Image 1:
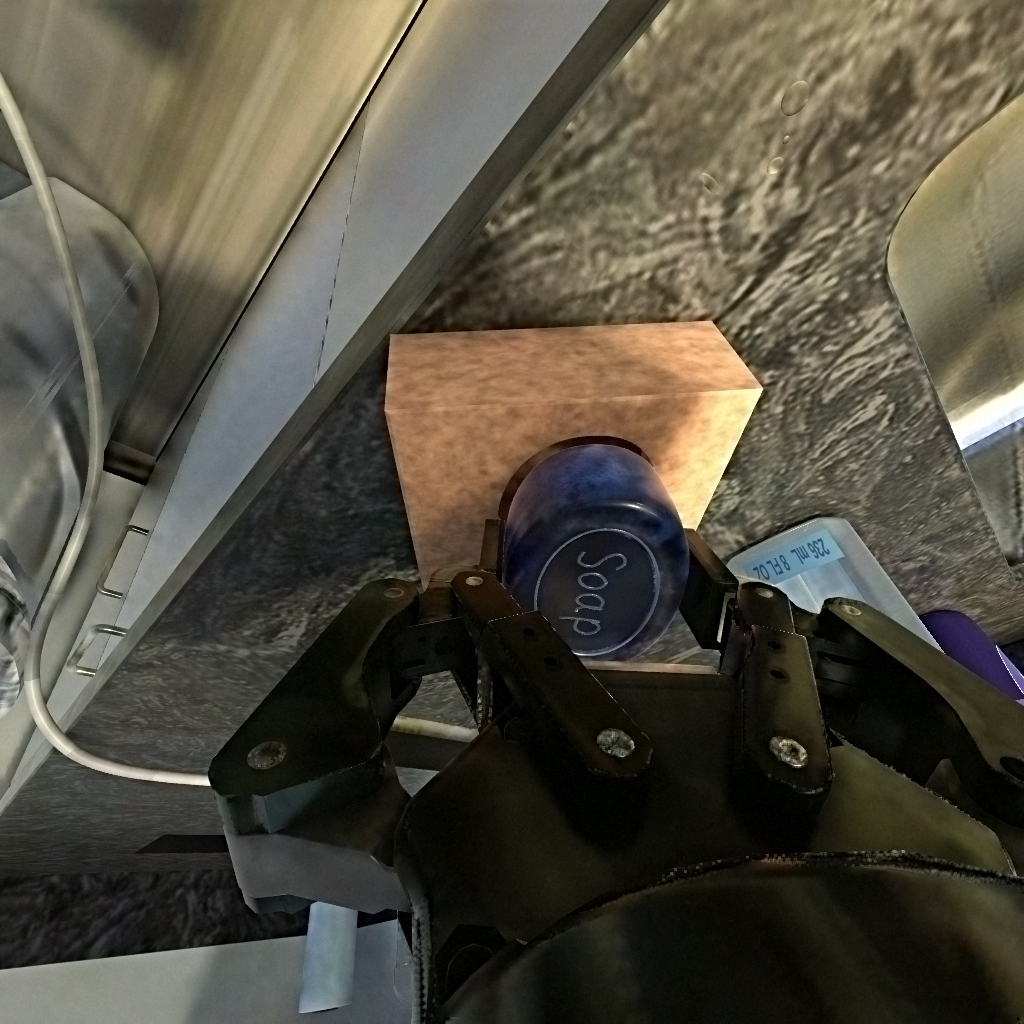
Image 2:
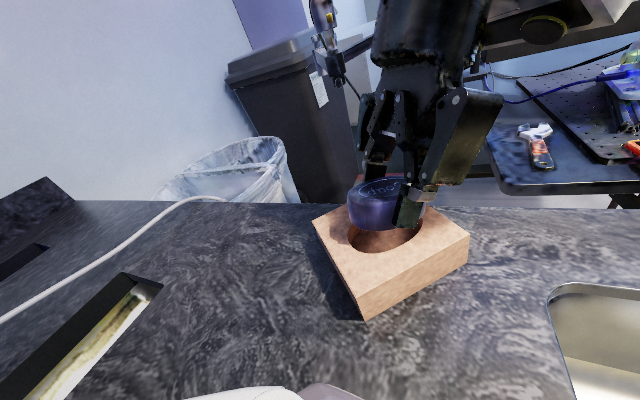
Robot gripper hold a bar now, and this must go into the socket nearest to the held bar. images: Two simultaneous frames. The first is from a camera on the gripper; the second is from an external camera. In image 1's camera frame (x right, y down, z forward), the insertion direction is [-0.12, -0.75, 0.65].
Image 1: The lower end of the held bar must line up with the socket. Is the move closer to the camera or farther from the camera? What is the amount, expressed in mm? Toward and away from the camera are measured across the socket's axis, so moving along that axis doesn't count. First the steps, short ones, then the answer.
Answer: Image 1: leading end at (584, 536), socket at (575, 516)
Image 2: leading end at (386, 214), socket at (383, 226)
Let g be the gap along the axis, d the offset away from image 1's camera, and s the offset to the right in image 1
s ≈ 1.3 mm
In image 1 it looks 7.3 mm out along the axis: 0.78 g + 0.62 d = 7.3
In image 2 it looks 11.3 mm out along the axis: 0.7 g - 0.48 d - 0.53 s = 11.3
Solving: g = 13.5 mm, d = -5.2 mm
So: 5.2 mm farther
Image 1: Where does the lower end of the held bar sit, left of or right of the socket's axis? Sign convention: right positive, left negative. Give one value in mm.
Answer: 1.3
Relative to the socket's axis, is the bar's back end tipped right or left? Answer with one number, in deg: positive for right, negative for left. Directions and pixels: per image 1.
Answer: -3
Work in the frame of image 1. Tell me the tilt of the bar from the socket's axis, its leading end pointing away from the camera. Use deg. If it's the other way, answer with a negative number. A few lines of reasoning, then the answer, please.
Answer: If it were straight, the bar would be seen about 54° from end-on
It's seen about 40° from end-on
Its back end leans 54 - 40 = 14° closer to the camera, so its leading end points farther from the camera
So: 14
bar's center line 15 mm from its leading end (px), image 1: (589, 566)
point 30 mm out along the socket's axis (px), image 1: (593, 585)
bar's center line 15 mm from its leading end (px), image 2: (386, 200)
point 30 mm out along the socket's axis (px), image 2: (379, 204)
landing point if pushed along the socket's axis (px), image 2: (388, 224)
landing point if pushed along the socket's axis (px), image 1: (576, 506)
